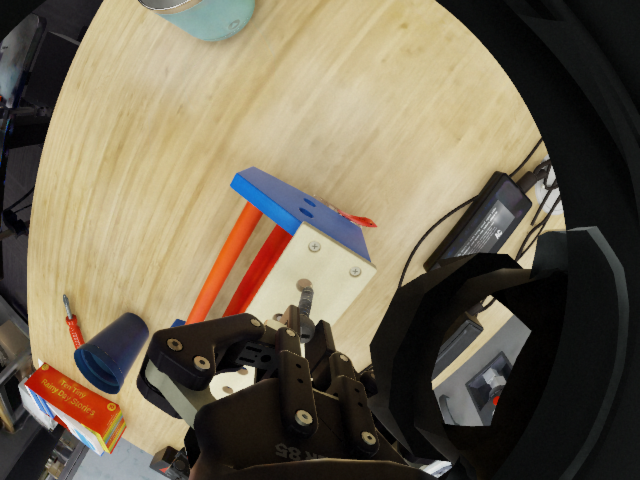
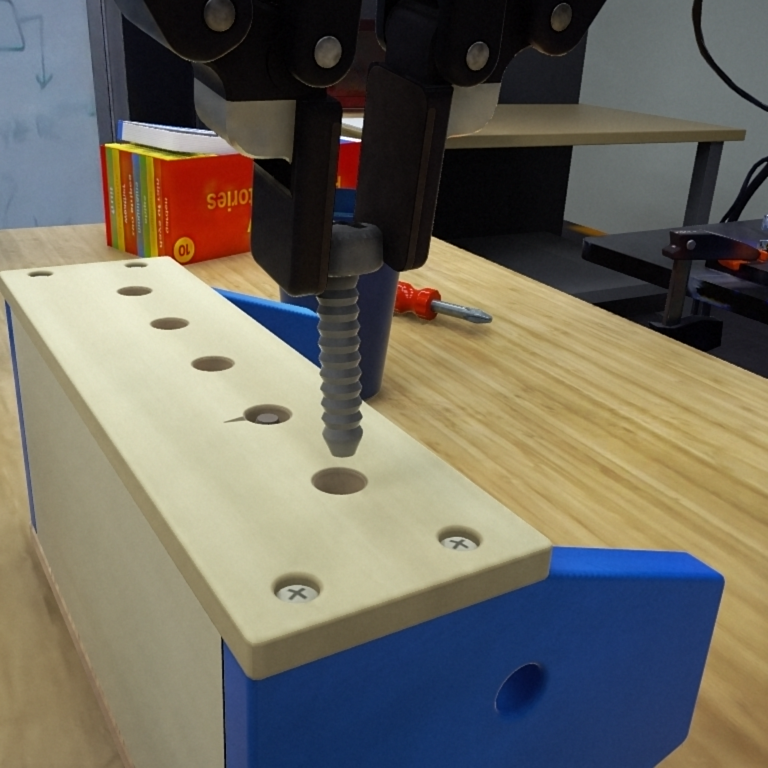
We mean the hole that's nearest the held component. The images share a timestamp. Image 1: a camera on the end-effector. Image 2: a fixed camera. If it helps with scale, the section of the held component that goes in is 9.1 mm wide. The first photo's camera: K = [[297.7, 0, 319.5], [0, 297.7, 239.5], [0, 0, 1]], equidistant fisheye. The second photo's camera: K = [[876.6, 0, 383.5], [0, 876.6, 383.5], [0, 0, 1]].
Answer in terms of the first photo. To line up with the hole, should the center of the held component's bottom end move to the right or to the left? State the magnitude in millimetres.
3.7 mm left
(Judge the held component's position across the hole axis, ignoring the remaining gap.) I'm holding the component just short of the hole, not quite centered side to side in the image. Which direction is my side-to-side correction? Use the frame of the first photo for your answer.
Leftward.
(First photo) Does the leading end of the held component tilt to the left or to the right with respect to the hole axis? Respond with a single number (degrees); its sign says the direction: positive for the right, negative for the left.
2
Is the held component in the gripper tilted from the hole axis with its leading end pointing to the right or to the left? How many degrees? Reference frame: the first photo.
2° right
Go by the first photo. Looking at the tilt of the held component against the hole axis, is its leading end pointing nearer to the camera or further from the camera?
nearer
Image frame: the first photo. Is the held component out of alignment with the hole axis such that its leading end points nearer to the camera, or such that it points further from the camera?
nearer
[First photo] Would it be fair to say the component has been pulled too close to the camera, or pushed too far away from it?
pulled
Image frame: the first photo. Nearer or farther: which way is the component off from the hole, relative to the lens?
Nearer
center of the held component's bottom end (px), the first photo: (308, 288)
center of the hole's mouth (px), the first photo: (304, 285)
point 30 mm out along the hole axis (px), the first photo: (300, 306)
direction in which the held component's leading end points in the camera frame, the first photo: [0.10, -0.44, 0.89]
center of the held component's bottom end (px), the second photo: (343, 453)
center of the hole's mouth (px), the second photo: (339, 480)
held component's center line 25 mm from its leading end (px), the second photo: (339, 343)
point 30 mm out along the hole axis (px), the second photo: (343, 359)
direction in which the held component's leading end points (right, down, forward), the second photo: [0.02, 0.96, 0.29]
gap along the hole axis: 9.8 mm
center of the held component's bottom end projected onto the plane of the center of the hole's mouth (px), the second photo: (341, 491)
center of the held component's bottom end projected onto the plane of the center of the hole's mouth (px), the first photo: (309, 282)
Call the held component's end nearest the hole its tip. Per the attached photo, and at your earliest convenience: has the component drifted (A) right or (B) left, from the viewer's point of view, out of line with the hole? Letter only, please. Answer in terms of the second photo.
A
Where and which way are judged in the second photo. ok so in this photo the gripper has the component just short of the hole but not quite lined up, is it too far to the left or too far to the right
too far to the right
